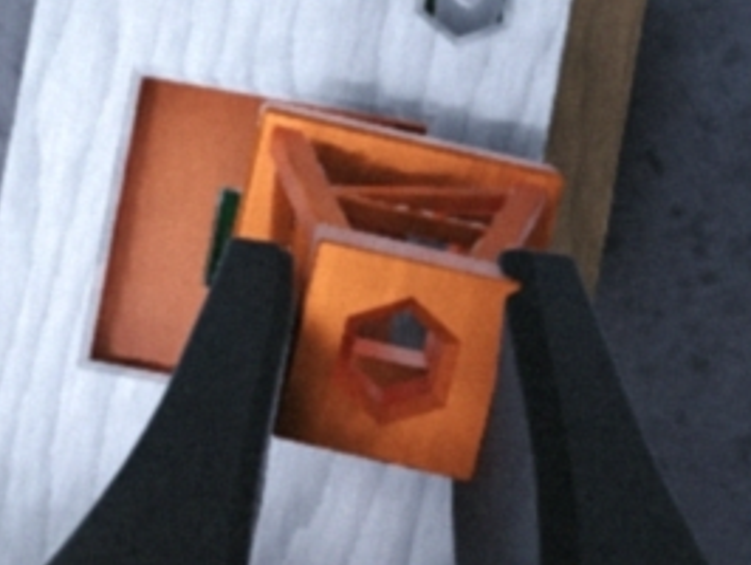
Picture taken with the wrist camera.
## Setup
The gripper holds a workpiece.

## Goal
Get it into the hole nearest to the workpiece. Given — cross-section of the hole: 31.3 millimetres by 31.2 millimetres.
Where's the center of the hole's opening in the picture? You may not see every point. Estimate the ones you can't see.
[257, 242]

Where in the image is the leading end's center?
[375, 276]

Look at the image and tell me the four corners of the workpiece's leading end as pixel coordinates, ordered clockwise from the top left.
[263, 98], [555, 165], [483, 449], [197, 385]

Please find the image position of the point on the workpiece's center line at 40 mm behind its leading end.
[396, 359]

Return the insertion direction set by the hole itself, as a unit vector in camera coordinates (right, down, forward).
[0.06, 0.04, 1.00]

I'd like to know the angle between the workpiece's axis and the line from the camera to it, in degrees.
10 degrees

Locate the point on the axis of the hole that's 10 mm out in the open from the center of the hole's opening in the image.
[250, 237]

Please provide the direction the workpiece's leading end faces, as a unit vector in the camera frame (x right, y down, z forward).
[0.01, -0.16, 0.99]

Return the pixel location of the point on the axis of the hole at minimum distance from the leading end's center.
[251, 238]

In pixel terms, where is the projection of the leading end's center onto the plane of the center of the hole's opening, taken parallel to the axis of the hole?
[376, 279]

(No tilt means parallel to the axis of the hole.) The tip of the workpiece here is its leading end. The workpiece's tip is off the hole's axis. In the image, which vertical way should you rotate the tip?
Down

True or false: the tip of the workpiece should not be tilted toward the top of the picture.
True

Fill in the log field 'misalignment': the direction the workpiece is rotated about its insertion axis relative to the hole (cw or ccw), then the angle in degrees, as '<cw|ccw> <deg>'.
cw 3

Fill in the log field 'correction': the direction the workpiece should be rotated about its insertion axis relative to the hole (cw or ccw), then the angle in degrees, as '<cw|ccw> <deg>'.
ccw 3

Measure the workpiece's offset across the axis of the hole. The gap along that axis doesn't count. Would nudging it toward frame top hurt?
No

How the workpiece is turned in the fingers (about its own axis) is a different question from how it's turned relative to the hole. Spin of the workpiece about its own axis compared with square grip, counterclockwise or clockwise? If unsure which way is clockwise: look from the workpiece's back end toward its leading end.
clockwise

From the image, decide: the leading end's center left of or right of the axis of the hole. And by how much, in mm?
right, 12.6 mm

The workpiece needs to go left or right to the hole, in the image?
Left
